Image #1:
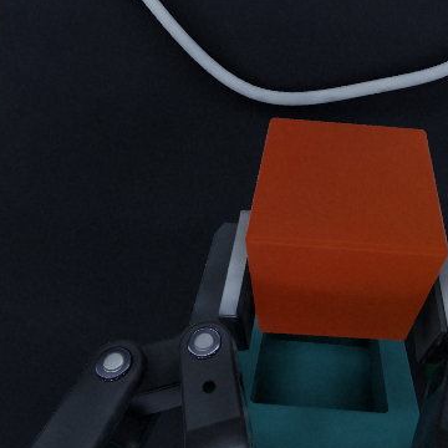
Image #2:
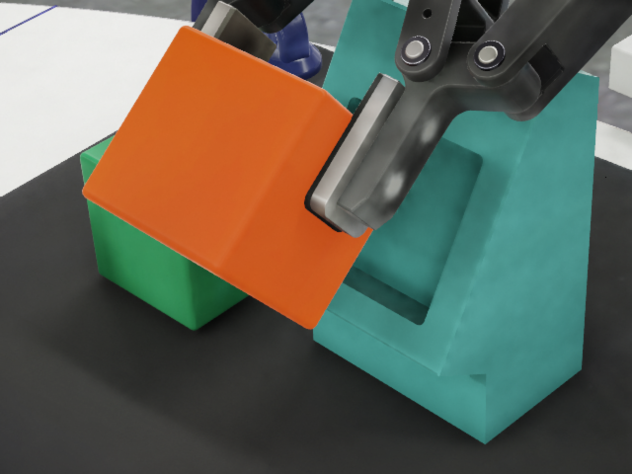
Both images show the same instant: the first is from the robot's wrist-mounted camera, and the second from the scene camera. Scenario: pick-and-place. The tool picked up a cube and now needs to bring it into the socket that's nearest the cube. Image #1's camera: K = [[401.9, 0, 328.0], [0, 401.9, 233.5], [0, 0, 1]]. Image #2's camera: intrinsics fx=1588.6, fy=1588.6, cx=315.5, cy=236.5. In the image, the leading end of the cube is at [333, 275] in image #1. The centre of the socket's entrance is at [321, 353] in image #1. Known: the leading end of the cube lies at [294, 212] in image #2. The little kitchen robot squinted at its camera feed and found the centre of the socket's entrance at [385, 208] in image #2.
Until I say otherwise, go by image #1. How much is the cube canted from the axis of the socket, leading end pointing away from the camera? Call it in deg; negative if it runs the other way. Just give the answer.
20
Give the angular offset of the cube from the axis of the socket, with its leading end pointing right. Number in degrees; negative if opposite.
1
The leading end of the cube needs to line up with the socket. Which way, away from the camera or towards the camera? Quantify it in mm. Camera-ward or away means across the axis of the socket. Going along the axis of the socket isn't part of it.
3 mm towards
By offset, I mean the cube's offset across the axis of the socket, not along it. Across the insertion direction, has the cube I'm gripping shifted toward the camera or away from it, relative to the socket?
It has shifted away from the camera.
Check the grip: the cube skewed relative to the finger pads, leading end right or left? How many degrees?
0°
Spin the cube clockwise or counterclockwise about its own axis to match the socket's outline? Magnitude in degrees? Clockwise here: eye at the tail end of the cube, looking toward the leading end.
0°
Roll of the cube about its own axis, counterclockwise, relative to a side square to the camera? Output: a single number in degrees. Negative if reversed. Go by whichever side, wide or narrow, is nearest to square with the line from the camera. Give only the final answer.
6
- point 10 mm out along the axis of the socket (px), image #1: [324, 336]
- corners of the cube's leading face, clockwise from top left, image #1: [275, 220], [395, 228], [405, 343], [257, 333]
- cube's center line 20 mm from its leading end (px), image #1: [338, 242]
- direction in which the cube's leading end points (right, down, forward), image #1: [-0.07, 0.63, 0.77]
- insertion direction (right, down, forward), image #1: [-0.13, 0.85, 0.51]
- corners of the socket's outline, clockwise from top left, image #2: [351, 94], [485, 157], [421, 328], [295, 256]
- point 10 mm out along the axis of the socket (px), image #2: [364, 207]
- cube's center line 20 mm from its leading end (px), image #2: [258, 186]
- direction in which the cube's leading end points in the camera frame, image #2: [0.46, 0.32, 0.83]
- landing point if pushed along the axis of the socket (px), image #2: [381, 218]
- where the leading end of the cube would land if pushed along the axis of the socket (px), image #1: [321, 347]
